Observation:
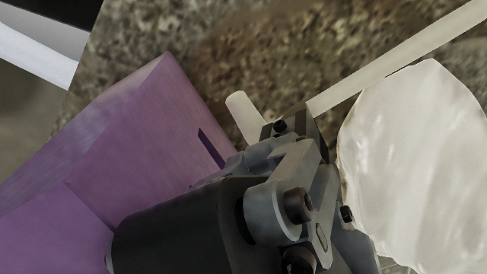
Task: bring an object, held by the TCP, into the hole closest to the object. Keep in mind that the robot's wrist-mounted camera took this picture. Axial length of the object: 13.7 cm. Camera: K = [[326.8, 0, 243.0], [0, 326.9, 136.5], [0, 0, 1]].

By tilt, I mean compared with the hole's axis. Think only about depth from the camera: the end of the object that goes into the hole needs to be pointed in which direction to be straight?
Away from the camera
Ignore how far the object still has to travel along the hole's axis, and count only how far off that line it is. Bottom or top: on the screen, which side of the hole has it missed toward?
top
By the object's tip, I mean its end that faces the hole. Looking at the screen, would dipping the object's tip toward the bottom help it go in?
No
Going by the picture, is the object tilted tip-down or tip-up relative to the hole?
tip-down
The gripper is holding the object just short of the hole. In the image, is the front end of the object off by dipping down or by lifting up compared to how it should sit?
down
